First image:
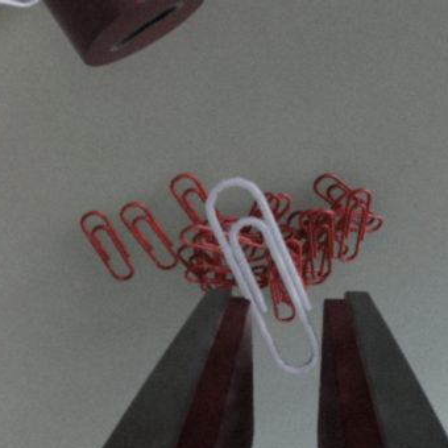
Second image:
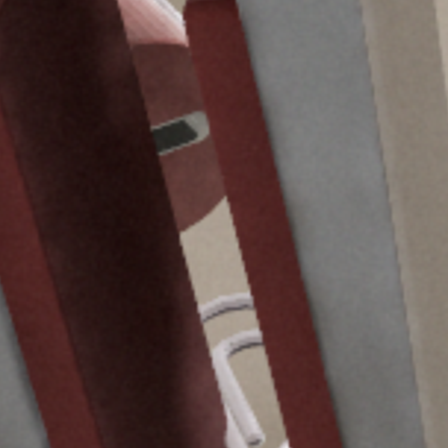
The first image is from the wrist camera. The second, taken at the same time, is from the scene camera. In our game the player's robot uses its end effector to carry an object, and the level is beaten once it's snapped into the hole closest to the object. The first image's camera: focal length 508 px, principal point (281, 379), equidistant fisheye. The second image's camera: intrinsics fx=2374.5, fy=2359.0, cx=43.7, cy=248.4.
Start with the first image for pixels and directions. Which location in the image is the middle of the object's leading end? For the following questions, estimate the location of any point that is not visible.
(222, 179)
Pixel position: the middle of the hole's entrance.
(146, 26)
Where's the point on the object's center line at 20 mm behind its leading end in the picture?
(282, 310)
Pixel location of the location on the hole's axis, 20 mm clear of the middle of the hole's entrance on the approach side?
(228, 153)
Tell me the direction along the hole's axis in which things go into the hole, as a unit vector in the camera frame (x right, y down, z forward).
[-0.50, -0.76, -0.41]
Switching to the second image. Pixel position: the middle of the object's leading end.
(220, 301)
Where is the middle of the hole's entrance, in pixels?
(146, 145)
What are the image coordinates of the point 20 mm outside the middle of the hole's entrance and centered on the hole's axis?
(236, 243)
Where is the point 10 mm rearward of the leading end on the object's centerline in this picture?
(254, 365)
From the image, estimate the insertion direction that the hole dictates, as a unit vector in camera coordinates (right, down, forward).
[-0.29, -0.40, 0.87]
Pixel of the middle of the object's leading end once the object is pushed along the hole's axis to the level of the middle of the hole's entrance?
(121, 184)
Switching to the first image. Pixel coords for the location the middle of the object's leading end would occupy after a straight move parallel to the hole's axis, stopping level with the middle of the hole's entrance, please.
(133, 41)
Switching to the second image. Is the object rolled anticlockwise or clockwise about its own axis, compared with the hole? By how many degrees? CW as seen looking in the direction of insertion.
0°
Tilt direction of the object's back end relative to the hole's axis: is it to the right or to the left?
Left
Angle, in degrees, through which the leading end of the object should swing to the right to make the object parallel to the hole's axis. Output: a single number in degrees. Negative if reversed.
-7
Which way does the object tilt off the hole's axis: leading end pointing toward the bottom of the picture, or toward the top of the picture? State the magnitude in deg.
1° up
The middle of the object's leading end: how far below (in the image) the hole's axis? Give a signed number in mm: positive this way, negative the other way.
+3.2
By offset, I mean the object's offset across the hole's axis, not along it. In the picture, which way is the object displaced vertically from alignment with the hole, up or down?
Down
